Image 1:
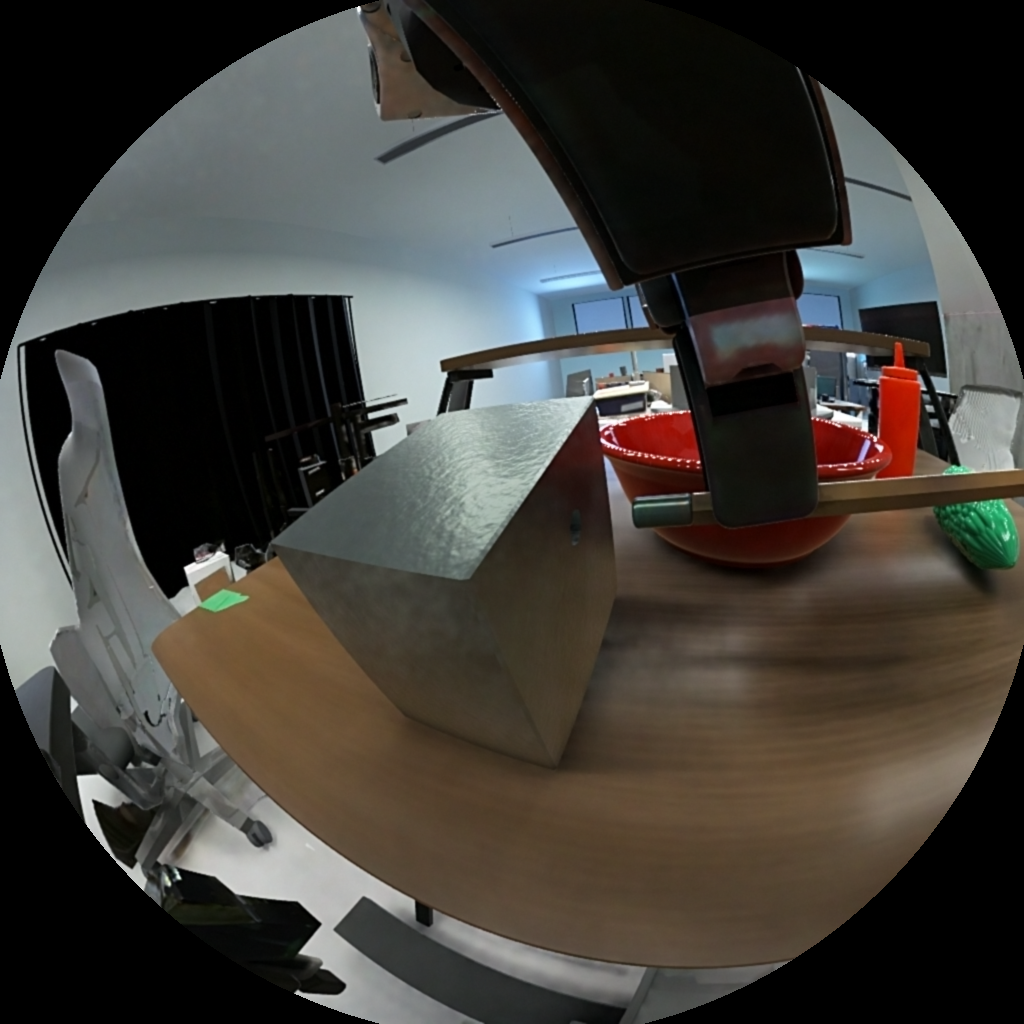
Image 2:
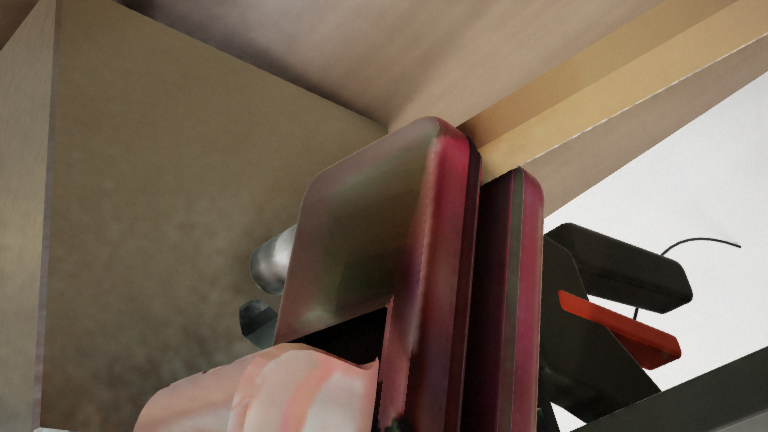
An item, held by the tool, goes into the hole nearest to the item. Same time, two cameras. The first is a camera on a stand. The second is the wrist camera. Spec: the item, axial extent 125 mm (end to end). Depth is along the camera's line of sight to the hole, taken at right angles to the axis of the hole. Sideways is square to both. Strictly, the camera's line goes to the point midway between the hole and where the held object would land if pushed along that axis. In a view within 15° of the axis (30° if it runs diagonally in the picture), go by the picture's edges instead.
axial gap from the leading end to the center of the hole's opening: 11 mm
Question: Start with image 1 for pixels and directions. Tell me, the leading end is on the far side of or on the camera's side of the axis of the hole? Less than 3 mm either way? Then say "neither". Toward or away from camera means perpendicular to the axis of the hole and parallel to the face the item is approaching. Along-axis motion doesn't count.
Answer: far side
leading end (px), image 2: (267, 272)
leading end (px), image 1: (633, 513)
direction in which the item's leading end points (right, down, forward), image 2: [-0.68, 0.38, 0.63]
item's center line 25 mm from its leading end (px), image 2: (403, 195)
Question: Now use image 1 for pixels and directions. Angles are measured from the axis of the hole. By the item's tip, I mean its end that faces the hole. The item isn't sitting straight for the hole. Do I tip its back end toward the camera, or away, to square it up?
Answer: Away
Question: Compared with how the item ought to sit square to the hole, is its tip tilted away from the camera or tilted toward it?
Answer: Away from the camera
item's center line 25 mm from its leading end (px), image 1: (747, 505)
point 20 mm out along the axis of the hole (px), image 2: (356, 262)
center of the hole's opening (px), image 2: (261, 324)
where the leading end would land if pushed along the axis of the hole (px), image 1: (584, 511)
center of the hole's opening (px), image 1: (575, 527)
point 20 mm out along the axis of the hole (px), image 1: (672, 531)
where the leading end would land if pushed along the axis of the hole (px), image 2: (217, 307)
